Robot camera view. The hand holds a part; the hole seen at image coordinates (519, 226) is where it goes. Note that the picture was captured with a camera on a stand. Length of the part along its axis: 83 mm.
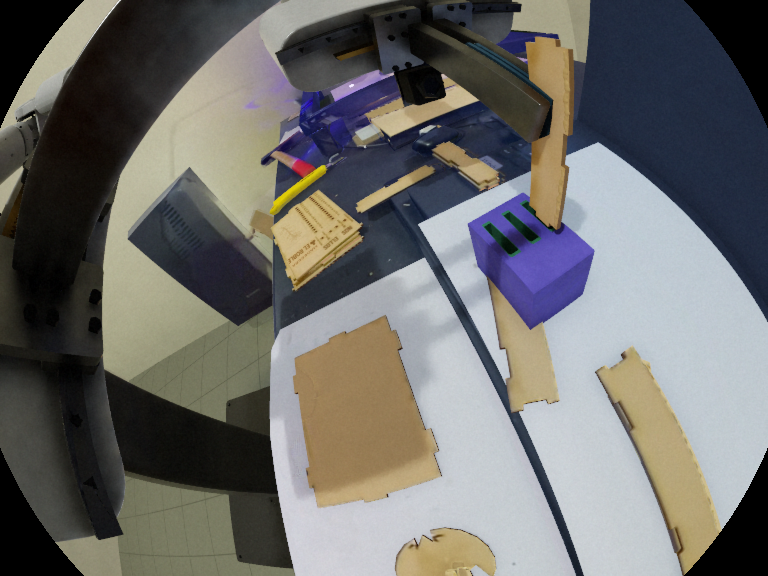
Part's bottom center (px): (543, 220)
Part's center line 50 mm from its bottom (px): (550, 122)
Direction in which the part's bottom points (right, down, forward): [0.28, 0.60, 0.75]
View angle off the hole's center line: 45°
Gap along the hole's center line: 3.2 mm
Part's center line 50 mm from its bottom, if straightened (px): (539, 125)
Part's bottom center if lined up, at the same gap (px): (519, 221)
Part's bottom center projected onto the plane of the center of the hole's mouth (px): (543, 225)

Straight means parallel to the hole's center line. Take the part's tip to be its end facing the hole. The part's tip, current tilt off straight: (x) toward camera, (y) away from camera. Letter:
x

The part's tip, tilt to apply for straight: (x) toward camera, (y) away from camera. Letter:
y

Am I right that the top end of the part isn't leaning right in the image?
No
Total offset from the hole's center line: 12.3 mm
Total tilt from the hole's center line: 7°
